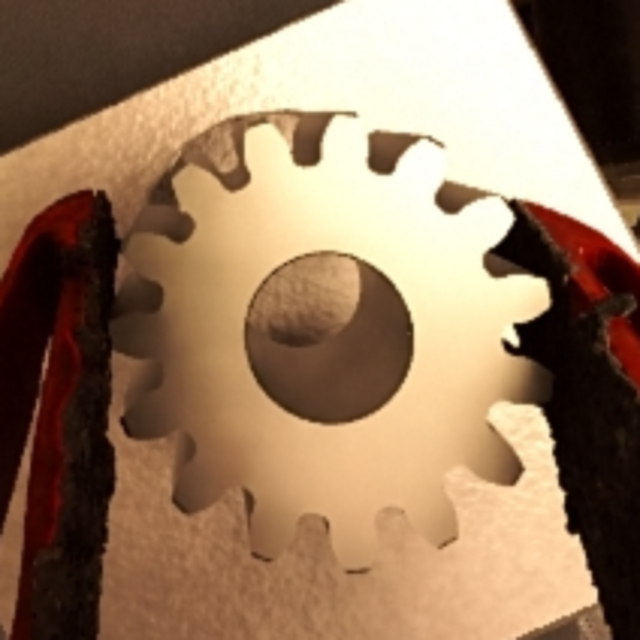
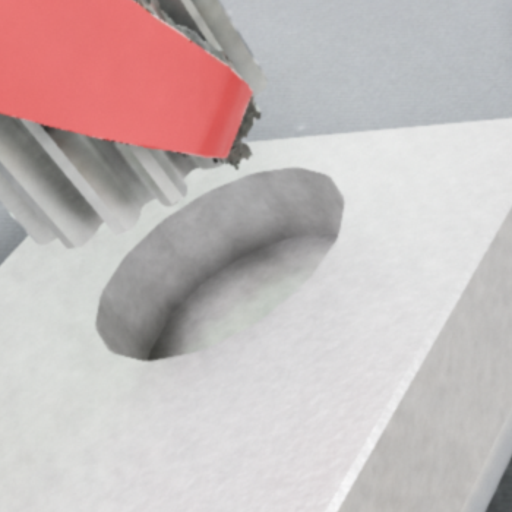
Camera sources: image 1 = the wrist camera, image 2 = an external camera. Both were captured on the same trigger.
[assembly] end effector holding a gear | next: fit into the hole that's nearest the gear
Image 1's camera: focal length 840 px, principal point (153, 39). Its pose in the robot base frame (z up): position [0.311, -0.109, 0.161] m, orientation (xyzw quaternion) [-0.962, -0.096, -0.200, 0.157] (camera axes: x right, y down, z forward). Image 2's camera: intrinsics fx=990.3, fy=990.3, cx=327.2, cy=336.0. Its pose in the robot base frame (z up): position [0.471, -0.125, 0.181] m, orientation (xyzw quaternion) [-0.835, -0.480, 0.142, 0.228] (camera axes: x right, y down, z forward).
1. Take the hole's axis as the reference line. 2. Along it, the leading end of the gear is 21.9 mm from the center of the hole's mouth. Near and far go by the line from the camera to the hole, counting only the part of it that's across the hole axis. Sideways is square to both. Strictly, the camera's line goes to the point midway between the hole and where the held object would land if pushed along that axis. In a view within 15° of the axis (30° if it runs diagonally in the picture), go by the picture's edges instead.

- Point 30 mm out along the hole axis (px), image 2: (113, 102)
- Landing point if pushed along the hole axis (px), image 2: (217, 257)
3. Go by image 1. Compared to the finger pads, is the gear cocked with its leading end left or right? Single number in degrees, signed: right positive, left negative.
0
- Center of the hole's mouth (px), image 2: (216, 256)
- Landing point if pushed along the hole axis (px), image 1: (283, 261)
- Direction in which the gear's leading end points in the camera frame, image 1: [0.05, 0.09, 0.99]
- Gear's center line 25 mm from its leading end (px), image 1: (328, 336)
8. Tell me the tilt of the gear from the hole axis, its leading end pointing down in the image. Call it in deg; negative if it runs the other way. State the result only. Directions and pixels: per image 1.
-3
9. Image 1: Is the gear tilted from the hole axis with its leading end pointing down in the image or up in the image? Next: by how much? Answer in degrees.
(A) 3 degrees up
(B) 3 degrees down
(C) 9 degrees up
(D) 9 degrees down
A
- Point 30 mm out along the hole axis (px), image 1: (301, 292)
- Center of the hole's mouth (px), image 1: (281, 261)
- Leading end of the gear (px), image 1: (297, 282)
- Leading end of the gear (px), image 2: (144, 148)
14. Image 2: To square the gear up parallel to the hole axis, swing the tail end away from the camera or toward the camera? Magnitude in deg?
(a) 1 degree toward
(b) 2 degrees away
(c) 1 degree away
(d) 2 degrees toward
b
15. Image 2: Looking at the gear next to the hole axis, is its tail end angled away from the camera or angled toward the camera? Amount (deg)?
Toward, 2 degrees
